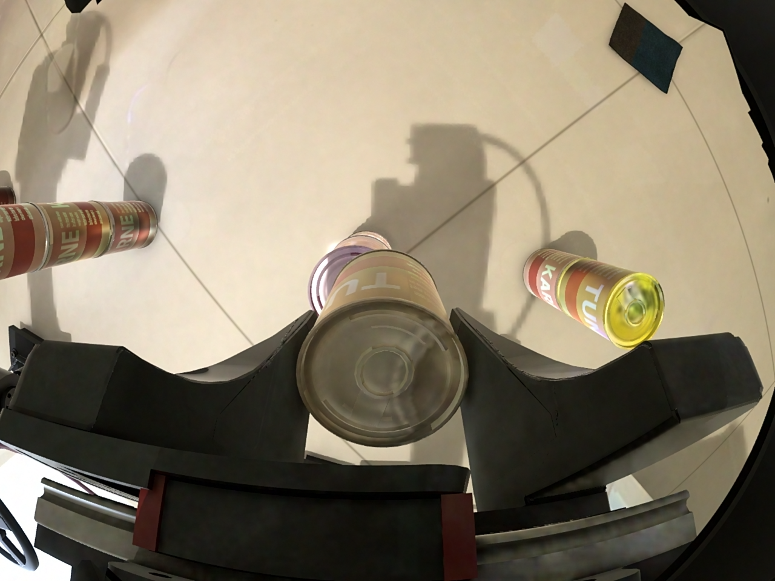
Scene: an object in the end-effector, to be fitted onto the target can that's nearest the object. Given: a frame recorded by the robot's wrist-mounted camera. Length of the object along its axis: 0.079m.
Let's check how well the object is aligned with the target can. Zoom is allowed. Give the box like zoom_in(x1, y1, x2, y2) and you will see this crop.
zoom_in(280, 150, 540, 410)
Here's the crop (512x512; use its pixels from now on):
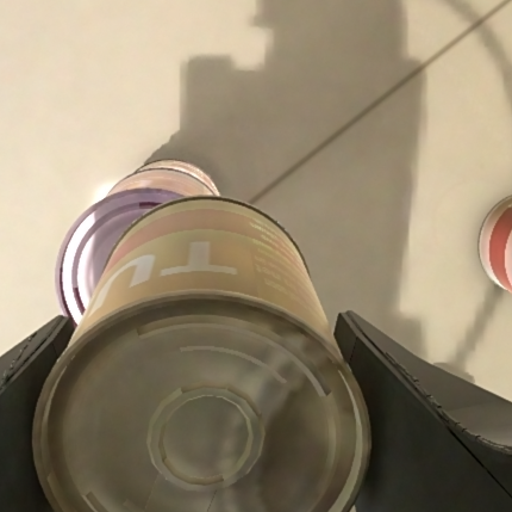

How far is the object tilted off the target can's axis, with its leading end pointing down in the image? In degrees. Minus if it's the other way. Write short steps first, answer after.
Leading end at (205, 299)
50 mm back along its center line: (204, 383)
If it were straight, that would be at (207, 360)
The difference has a component of 23.1 px down in the image
At about 5.0 px/mm, that's 23.1 / 5.0 = 4.6 mm
Its tail end leans asin(4.6 / 50) = 5° that way, so its leading end points up in the image
Final answer: -5

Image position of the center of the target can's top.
(147, 282)

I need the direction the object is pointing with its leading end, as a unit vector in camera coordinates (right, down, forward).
[0.00, -0.29, 0.96]

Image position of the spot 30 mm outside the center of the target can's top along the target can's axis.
(138, 308)

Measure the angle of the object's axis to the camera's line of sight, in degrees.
19°

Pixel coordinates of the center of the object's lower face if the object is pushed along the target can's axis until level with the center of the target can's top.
(205, 279)

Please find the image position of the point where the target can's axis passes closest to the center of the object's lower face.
(140, 302)
